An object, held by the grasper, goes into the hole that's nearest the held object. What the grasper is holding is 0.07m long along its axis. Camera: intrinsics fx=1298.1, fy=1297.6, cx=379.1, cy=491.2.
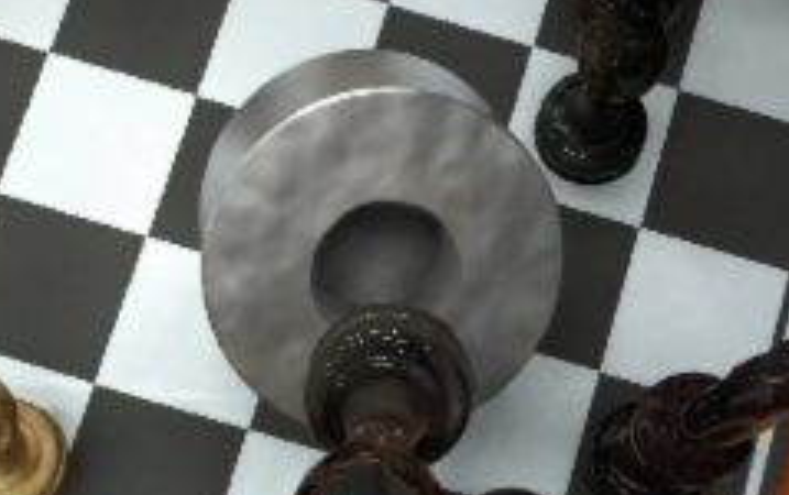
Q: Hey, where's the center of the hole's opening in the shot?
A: [386, 275]

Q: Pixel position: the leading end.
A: [390, 380]

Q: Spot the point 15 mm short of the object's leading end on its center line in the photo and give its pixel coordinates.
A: [385, 421]

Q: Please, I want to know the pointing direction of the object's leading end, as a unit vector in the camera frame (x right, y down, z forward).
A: [0.06, -0.51, 0.86]

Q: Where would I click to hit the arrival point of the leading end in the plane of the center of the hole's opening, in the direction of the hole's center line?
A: [358, 281]

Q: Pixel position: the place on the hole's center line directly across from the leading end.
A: [423, 372]

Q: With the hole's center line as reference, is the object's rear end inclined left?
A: yes

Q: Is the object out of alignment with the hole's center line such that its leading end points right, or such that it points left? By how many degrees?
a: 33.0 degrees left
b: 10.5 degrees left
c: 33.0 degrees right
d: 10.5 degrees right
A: d
